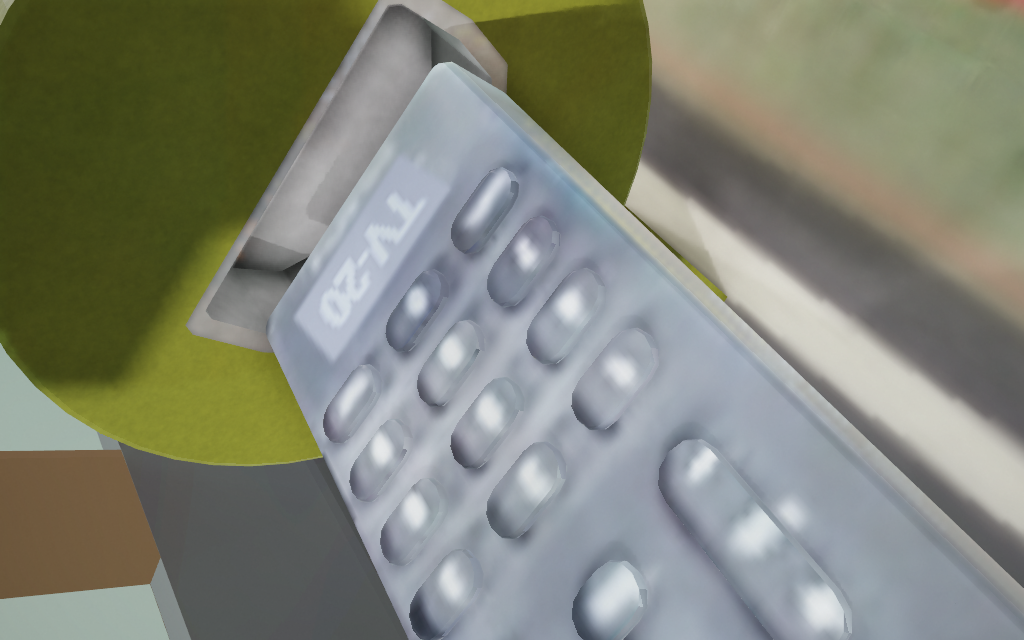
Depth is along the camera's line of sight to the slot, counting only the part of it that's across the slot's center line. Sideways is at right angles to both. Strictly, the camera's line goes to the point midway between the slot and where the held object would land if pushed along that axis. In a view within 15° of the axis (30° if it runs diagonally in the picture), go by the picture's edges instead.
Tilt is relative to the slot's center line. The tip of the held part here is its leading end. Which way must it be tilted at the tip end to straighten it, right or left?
left
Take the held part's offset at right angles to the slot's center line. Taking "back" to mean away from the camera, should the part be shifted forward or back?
forward
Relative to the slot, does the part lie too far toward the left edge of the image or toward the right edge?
It lies too far toward the right edge.
